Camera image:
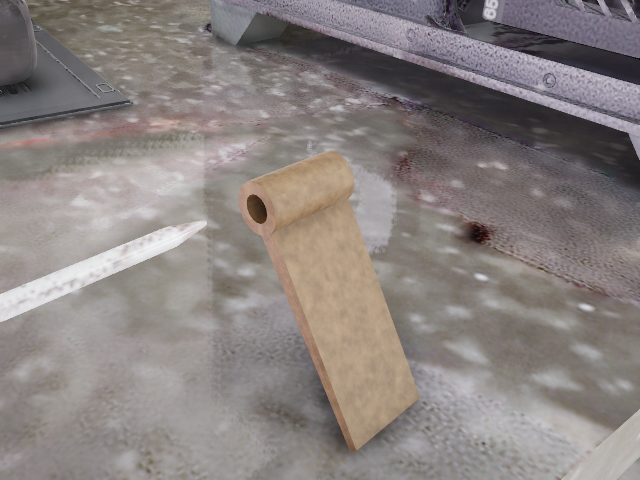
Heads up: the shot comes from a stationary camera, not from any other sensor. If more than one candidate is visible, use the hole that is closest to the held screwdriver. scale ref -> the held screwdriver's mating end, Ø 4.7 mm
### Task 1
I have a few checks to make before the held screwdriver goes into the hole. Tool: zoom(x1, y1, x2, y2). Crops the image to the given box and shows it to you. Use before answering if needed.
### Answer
zoom(50, 110, 320, 380)
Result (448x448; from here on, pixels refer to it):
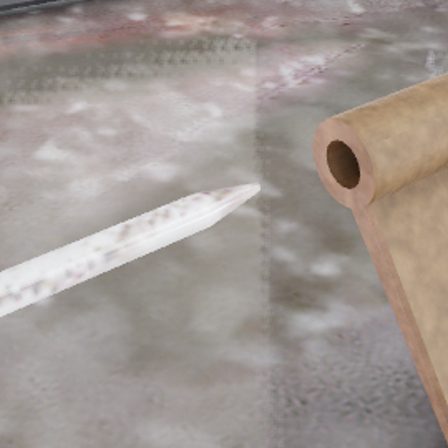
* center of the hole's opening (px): [343, 164]
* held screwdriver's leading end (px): [257, 186]
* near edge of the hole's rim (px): [357, 159]
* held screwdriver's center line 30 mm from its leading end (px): [50, 272]
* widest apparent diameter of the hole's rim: 52 px
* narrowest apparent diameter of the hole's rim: 29 px
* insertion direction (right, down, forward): [0.70, -0.35, 0.62]
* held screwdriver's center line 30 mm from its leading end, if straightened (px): [52, 271]
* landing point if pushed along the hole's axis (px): [327, 158]
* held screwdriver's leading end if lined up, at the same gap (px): [273, 194]
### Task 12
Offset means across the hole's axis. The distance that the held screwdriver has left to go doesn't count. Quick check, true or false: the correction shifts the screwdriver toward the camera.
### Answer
True
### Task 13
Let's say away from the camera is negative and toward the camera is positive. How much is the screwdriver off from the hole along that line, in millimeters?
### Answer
-3.0 mm
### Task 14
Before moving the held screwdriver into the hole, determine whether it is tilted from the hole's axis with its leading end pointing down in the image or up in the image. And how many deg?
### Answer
0 deg
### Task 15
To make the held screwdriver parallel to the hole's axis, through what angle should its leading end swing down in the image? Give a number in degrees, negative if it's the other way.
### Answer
0
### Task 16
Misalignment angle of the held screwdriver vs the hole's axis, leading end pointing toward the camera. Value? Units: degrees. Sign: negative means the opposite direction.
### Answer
1
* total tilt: 1 deg
